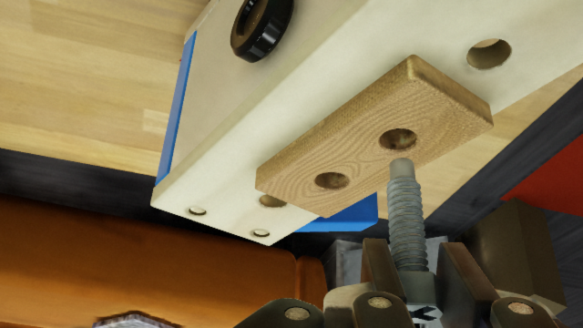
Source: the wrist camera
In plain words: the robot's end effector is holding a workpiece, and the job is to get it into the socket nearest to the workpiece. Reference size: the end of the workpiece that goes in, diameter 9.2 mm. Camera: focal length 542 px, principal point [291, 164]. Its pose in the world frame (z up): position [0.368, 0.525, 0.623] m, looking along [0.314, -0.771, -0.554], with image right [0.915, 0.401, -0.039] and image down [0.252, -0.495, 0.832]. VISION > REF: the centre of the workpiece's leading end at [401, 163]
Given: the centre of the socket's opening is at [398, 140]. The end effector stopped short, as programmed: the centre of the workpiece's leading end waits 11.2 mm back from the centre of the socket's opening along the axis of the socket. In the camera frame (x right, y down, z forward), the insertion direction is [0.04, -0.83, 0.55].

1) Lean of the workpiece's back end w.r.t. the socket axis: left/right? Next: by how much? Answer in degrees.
0 degrees

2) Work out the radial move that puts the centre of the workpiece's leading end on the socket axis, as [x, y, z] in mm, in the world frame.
[0.7, -1.7, 0.0]

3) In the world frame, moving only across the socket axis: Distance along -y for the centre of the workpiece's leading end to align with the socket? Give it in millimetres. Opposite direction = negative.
1.7

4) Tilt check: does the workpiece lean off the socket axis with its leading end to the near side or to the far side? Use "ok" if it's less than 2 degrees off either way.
ok

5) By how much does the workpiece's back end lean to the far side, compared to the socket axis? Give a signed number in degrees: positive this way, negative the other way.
0

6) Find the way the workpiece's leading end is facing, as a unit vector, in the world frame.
[0.00, 0.01, -1.00]

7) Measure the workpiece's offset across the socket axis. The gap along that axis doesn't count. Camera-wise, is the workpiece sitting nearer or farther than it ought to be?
nearer

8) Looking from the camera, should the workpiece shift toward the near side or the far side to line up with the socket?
Far side

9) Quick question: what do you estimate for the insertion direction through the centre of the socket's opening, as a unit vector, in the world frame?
[0.00, 0.00, -1.00]

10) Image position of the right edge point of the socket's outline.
[417, 138]

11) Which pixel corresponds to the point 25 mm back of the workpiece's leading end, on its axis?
[406, 229]

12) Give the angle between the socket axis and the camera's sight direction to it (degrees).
54

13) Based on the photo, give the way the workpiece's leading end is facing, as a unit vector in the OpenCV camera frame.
[0.04, -0.83, 0.55]

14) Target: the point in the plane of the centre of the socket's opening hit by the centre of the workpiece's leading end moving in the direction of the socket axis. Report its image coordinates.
[399, 137]
